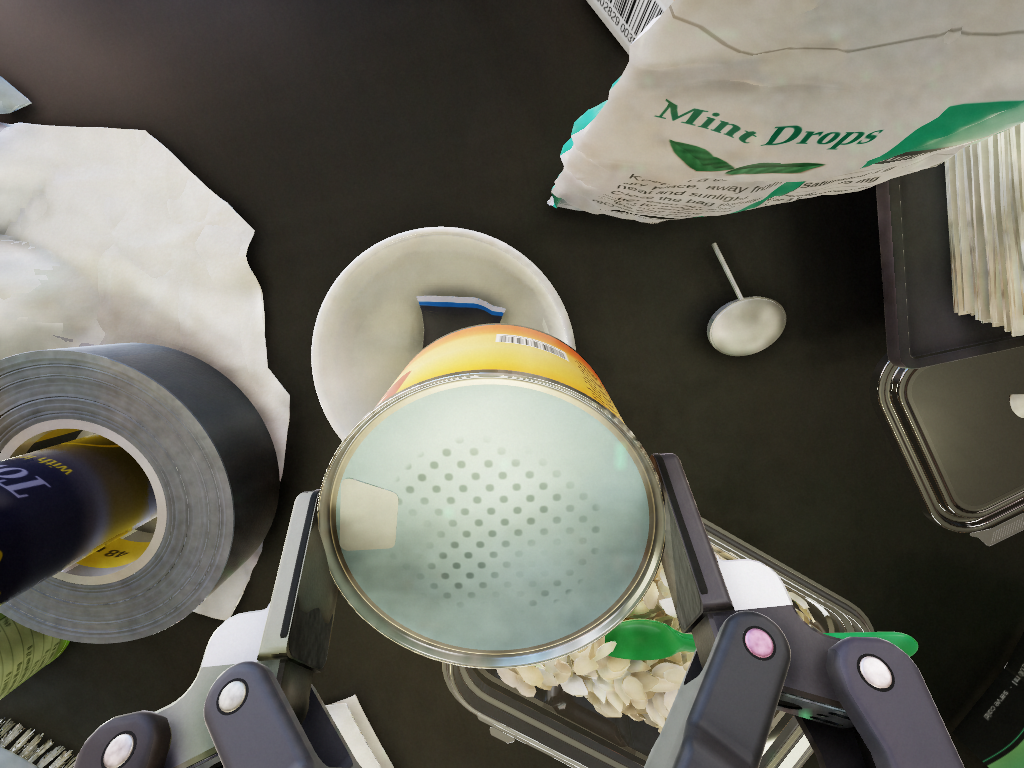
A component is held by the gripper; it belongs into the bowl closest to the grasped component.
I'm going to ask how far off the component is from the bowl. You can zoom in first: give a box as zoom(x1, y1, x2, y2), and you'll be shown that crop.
zoom(210, 70, 820, 680)
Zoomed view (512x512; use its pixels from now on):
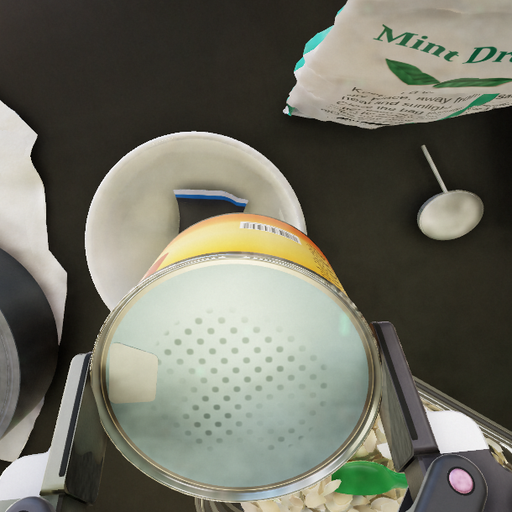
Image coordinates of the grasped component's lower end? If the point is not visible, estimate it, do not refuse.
(242, 307)
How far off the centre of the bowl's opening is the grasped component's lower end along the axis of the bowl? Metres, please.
Hard to tell from nearly end-on: roughly 0.020 to 0.042 m. A look from the side would help.
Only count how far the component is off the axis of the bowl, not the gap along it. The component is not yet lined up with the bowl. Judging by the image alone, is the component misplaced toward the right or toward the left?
Toward the right
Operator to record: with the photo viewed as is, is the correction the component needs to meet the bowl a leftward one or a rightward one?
Leftward
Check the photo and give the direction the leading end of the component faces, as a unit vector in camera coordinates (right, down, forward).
[0.00, -0.32, 0.95]
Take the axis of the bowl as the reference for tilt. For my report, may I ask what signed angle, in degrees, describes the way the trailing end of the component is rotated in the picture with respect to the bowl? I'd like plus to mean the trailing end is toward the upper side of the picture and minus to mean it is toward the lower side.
-10°
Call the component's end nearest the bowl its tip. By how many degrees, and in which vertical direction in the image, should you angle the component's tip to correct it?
10° down
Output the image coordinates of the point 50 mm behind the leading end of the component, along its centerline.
(238, 374)
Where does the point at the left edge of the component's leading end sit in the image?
(147, 307)
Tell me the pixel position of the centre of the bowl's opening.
(195, 247)
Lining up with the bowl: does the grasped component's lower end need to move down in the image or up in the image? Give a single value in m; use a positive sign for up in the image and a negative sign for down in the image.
0.022
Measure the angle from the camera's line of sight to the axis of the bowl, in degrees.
11°
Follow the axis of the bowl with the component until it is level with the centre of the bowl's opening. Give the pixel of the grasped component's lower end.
(245, 289)
